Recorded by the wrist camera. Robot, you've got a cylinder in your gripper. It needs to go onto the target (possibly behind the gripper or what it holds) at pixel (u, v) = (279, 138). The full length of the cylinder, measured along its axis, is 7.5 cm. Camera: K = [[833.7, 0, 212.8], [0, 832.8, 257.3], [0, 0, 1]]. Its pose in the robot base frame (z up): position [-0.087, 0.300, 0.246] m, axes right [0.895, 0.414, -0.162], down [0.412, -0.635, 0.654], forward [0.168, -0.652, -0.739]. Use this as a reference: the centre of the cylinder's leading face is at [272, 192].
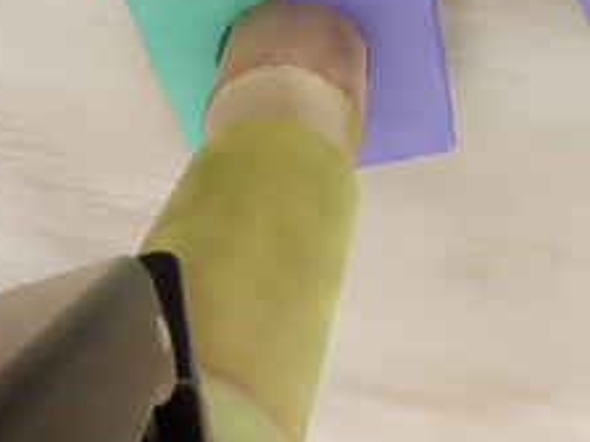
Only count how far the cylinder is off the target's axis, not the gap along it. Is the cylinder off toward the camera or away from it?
toward
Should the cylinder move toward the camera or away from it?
away
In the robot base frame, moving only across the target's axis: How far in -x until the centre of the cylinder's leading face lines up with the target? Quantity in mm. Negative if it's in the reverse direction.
0
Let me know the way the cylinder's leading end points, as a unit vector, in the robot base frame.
[0.13, -0.02, -0.99]
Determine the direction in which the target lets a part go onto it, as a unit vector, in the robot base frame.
[0.00, 0.00, -1.00]
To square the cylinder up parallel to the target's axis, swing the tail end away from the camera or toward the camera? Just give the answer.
away
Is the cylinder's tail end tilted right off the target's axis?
no
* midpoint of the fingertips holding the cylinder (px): [148, 359]
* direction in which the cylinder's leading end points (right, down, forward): [0.27, -0.58, 0.77]
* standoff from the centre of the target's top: 25 mm
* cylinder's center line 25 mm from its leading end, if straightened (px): [259, 268]
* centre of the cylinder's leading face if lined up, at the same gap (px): [268, 199]
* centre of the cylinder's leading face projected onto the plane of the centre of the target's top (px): [284, 131]
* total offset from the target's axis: 2 mm
